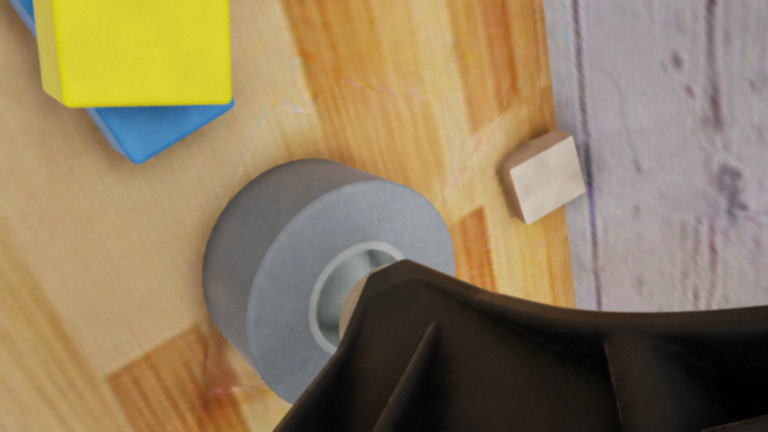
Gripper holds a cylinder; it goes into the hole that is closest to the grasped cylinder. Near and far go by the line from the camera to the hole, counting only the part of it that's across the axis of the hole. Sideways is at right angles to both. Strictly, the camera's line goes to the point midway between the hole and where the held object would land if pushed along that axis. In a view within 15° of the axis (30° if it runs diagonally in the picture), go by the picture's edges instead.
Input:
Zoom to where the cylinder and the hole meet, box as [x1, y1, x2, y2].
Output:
[260, 180, 490, 410]
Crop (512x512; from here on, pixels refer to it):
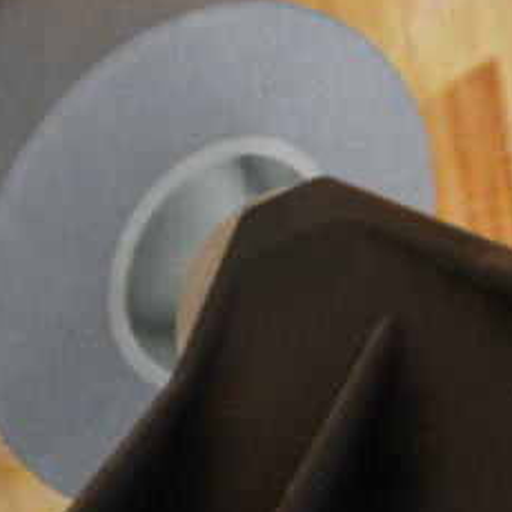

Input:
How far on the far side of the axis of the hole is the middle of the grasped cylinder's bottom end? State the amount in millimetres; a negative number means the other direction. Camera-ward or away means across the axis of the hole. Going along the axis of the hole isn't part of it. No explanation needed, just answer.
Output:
-6.3

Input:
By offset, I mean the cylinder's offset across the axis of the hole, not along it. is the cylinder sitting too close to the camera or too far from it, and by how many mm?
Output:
too close to the camera, 6.3 mm

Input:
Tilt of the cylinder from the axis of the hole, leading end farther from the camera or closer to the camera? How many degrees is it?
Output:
9° farther

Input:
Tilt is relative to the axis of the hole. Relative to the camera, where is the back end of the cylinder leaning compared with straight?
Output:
Toward the camera

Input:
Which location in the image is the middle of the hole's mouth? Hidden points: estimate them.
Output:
(230, 267)

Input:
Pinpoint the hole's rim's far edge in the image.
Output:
(302, 315)

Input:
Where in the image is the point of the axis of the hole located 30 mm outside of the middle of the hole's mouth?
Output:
(367, 359)

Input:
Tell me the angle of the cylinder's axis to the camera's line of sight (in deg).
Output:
35

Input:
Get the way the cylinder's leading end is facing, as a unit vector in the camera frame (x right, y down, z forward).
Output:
[-0.48, -0.15, 0.87]

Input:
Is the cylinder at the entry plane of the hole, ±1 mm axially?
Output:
no

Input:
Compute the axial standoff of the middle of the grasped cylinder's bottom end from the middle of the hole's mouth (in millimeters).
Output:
21.0

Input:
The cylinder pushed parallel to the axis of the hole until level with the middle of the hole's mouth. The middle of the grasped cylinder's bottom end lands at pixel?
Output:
(200, 247)

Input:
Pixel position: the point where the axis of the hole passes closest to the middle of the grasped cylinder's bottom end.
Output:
(322, 329)
